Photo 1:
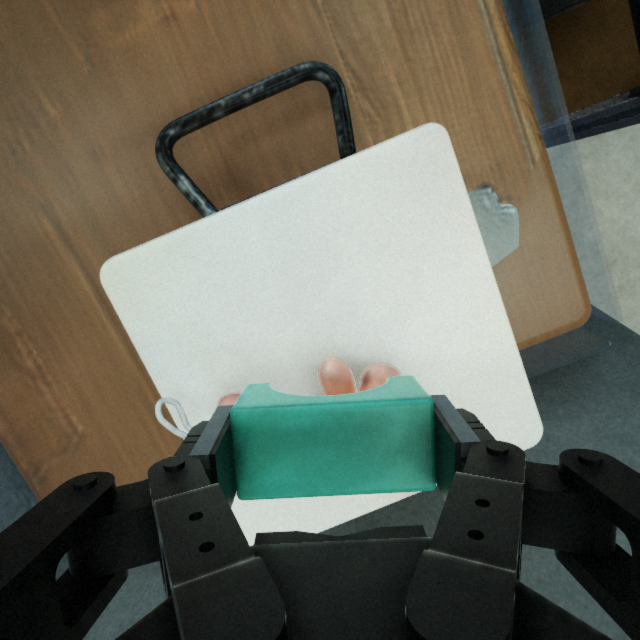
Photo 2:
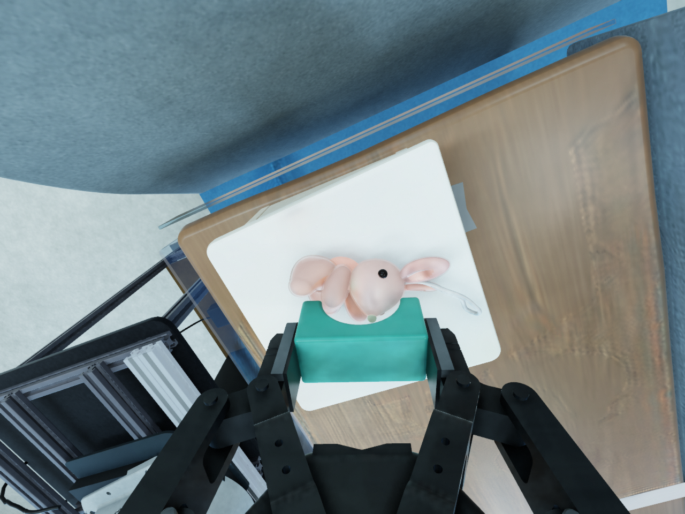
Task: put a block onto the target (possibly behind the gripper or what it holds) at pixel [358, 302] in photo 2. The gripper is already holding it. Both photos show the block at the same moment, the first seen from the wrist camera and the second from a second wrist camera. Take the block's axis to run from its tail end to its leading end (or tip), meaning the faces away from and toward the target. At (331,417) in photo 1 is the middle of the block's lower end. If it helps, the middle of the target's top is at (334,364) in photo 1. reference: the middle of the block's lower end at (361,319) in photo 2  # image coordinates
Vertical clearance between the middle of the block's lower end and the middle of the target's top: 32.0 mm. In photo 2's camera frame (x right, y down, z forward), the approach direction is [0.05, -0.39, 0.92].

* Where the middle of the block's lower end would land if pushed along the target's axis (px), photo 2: (361,290)
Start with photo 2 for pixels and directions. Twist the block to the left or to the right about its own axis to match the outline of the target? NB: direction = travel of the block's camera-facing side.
Left
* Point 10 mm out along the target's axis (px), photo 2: (357,311)
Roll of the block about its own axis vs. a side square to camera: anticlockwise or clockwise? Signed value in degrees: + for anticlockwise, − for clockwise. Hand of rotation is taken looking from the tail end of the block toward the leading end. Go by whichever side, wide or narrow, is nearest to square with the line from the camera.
2
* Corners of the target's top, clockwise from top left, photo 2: (196,241), (436,139), (504,358), (304,414)
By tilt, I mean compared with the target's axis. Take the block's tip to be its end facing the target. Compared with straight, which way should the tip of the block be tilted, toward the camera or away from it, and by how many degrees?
Away from the camera, 7°
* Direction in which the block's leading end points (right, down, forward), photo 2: [0.04, -0.50, 0.87]
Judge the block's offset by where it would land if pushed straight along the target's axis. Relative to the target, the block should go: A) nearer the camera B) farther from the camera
B
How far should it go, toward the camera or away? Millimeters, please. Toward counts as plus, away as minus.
-9.0 mm
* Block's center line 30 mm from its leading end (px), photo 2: (361,362)
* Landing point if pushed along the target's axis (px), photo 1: (328,384)
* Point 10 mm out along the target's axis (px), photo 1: (335,372)
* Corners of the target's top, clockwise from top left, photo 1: (90,267), (443,114), (552,451), (247,562)
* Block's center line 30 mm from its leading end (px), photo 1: (334,451)
